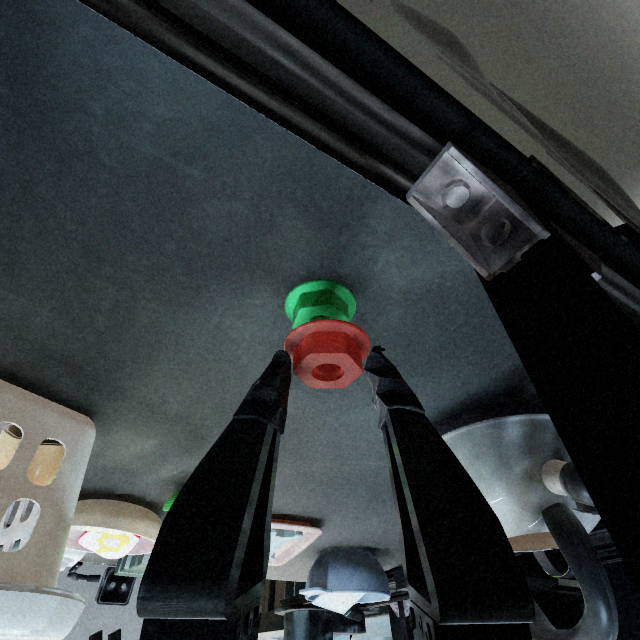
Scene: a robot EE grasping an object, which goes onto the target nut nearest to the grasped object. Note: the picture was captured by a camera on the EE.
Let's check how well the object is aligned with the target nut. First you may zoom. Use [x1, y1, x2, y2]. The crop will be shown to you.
[250, 240, 410, 400]
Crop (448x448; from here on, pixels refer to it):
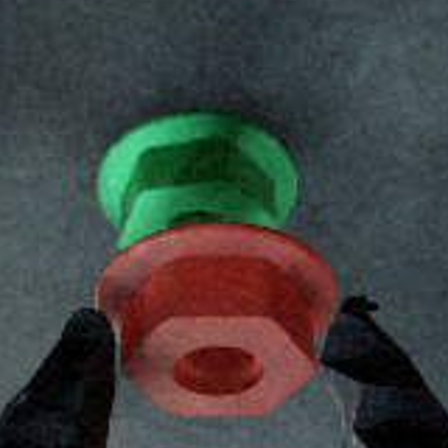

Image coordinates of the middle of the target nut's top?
[198, 237]

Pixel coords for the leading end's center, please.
[216, 296]

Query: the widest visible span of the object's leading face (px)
240 px

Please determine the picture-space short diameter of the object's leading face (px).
145 px

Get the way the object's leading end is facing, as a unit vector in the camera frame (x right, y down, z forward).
[-0.01, -0.75, 0.66]

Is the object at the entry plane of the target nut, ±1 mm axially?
No

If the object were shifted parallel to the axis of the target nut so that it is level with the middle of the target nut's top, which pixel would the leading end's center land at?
[212, 199]

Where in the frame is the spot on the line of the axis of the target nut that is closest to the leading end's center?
[199, 334]

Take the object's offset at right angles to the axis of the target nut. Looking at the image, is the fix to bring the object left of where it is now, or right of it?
The fix is to bring it left.

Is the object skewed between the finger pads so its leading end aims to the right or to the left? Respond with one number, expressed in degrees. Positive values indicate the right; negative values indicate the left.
-0.3

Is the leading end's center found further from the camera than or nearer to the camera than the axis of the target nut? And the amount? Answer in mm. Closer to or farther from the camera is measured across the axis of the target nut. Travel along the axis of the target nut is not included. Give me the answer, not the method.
Nearer, 9 mm

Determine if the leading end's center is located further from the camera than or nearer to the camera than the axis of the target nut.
Nearer
